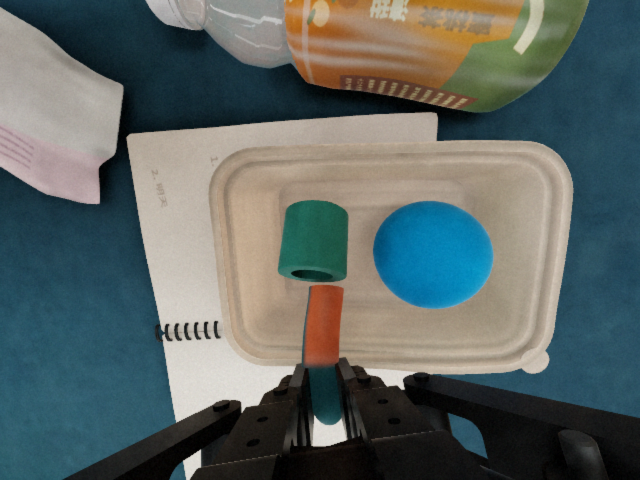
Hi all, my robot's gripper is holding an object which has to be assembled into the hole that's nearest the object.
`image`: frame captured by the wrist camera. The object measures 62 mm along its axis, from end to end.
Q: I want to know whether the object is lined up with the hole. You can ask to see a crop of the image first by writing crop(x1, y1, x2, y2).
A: crop(200, 220, 440, 460)
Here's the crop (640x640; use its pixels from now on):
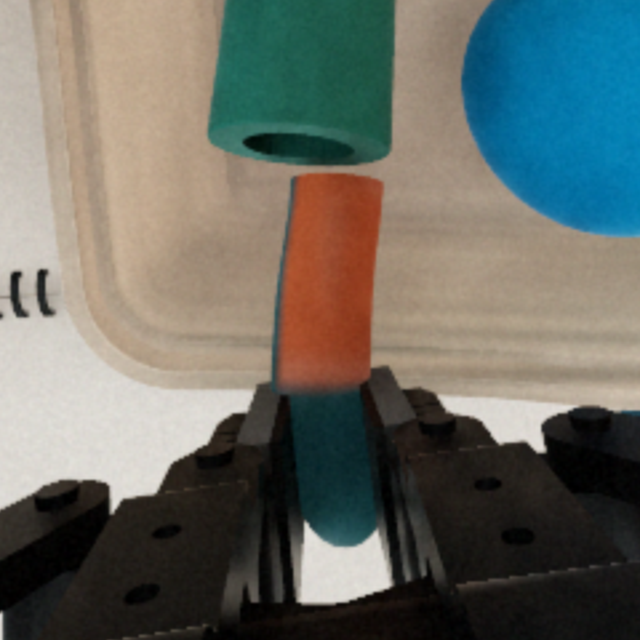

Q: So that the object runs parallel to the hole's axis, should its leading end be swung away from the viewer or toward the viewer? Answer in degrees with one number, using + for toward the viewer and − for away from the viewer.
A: -1

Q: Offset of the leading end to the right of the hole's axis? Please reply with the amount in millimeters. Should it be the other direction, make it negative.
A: 8

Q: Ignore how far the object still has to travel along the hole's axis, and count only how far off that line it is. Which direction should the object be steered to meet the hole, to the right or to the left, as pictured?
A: It should be steered to the left.

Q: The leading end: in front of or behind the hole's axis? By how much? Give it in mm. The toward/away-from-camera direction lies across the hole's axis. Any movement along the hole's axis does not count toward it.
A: Can't tell exactly from this view: somewhere between 8 mm behind and 18 mm behind. I'd look again from closer, or from another side.

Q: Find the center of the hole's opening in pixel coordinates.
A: (298, 147)

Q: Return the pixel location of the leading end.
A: (337, 180)

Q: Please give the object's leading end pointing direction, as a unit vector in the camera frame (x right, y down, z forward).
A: [0.06, -0.94, 0.34]

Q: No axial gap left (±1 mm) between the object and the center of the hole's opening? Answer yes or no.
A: No

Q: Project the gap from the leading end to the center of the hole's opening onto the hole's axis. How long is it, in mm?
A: 3 mm

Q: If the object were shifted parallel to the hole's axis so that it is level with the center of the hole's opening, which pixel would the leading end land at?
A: (338, 164)
